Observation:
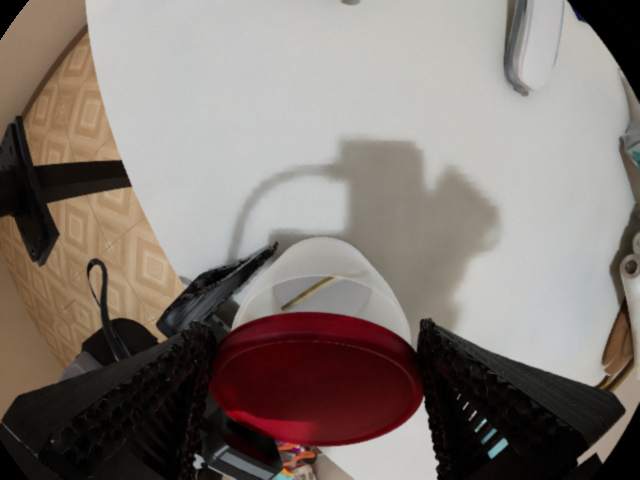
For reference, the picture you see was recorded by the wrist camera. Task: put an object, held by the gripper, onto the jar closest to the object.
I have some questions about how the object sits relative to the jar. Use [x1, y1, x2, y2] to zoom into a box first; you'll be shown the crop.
[150, 170, 450, 470]
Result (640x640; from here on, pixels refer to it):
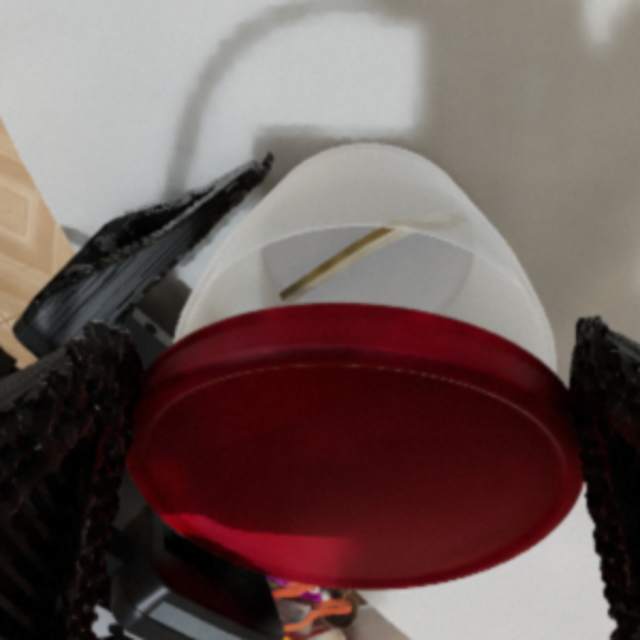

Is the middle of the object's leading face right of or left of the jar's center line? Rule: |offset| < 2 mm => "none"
none

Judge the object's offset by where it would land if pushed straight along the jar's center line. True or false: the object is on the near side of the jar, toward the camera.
False

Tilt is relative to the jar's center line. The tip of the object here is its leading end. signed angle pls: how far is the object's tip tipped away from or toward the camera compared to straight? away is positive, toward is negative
-7.6°

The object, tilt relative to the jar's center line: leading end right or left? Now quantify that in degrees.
Right, 1.4°
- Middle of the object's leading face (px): [353, 471]
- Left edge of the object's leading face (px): [139, 444]
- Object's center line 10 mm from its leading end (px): [350, 509]
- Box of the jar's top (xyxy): [170, 223, 557, 515]
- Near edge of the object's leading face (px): [357, 300]
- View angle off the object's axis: 56.2°
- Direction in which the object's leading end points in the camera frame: [0.05, -0.39, 0.92]

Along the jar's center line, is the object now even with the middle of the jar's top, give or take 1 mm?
No
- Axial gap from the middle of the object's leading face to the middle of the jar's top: 15 mm
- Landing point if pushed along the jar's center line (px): [355, 426]
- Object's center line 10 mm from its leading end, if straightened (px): [352, 506]
